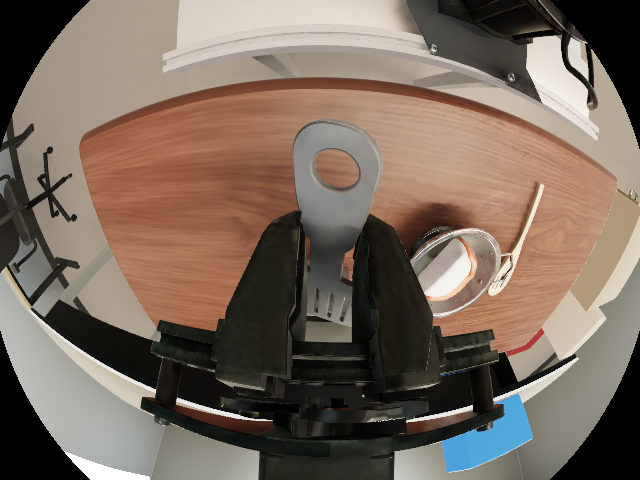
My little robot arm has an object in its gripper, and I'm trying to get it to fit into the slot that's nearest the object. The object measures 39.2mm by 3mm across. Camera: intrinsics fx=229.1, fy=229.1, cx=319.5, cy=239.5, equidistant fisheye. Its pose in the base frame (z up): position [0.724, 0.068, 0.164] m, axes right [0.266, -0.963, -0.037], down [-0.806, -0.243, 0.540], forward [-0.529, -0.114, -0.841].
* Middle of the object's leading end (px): (322, 316)
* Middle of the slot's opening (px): (310, 316)
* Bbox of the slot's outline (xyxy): [273, 308, 347, 322]
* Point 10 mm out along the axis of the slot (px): (309, 314)
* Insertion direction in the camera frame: [0.01, 0.42, 0.91]
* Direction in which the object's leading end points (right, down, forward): [-0.03, 0.69, 0.72]
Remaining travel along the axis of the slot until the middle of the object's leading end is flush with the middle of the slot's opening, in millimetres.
Unclear when looking along the axis: roughly 0 to 14 mm. A look from the side would settle it.
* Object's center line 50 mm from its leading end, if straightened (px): (322, 302)
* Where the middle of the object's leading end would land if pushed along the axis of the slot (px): (322, 317)
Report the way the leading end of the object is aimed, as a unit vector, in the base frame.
[-0.95, -0.22, -0.23]
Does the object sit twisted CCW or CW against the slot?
It sits twisted 20° CW.
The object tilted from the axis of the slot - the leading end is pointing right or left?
Left
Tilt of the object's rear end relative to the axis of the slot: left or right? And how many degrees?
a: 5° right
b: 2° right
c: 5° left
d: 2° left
b
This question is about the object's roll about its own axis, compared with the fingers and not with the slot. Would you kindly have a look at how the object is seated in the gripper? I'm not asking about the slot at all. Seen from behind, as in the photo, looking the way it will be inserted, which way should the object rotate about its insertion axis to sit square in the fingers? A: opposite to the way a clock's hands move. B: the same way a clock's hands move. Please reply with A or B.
A
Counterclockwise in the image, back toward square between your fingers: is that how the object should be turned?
Yes
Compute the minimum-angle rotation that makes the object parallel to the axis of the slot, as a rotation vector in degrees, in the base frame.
[4, -19, 1]
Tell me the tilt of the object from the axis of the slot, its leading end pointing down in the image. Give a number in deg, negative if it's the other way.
19
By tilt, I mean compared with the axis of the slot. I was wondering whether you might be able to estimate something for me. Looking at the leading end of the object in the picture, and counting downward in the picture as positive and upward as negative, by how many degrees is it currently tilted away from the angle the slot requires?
+19°
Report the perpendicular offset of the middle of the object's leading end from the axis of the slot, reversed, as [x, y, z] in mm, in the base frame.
[-1.5, 6.9, -0.6]
